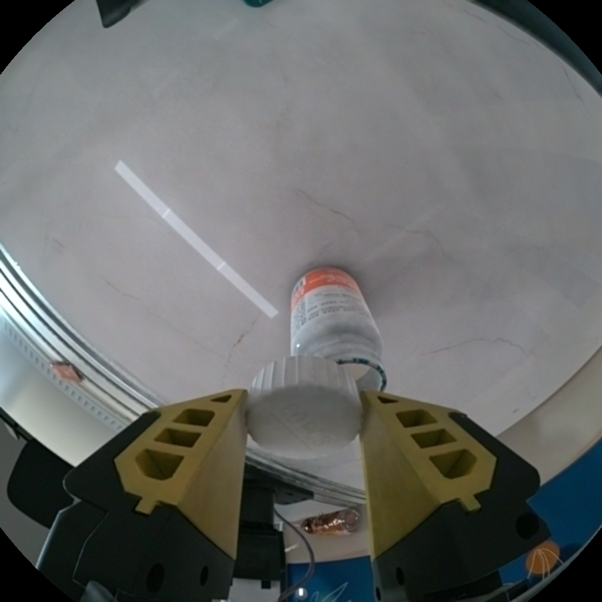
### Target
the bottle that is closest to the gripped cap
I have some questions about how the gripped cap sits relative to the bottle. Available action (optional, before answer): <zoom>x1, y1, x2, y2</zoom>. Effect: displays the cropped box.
<zoom>200, 260, 450, 510</zoom>
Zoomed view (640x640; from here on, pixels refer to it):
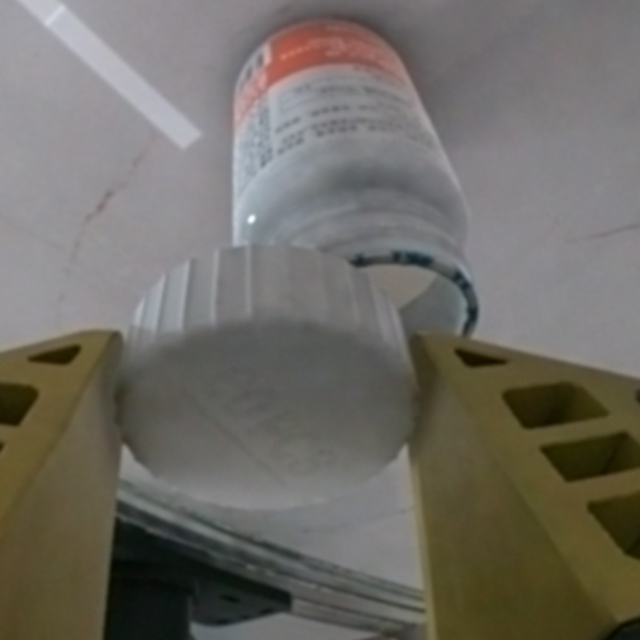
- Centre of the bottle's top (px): (372, 335)
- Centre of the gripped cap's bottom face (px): (265, 355)
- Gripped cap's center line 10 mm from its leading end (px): (266, 402)
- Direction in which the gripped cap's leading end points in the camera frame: [-0.01, -0.36, 0.93]
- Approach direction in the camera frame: [-0.03, -0.51, 0.86]
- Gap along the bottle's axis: 4 mm
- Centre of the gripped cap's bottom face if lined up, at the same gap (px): (376, 355)
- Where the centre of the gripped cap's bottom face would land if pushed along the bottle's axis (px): (264, 335)
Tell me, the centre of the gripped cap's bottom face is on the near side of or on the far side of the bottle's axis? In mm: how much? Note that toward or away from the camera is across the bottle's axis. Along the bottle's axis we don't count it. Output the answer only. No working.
3 mm to the near side
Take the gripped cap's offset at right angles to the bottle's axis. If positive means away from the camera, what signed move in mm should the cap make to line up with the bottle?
+3 mm
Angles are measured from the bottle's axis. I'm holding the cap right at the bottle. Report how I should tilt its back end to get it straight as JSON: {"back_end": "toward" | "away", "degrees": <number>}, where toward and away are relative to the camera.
{"back_end": "away", "degrees": 9}
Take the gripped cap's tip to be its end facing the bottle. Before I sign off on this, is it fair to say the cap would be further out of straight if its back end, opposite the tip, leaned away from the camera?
No
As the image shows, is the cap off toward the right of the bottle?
No
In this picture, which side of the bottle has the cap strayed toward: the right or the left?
It has strayed toward the left.
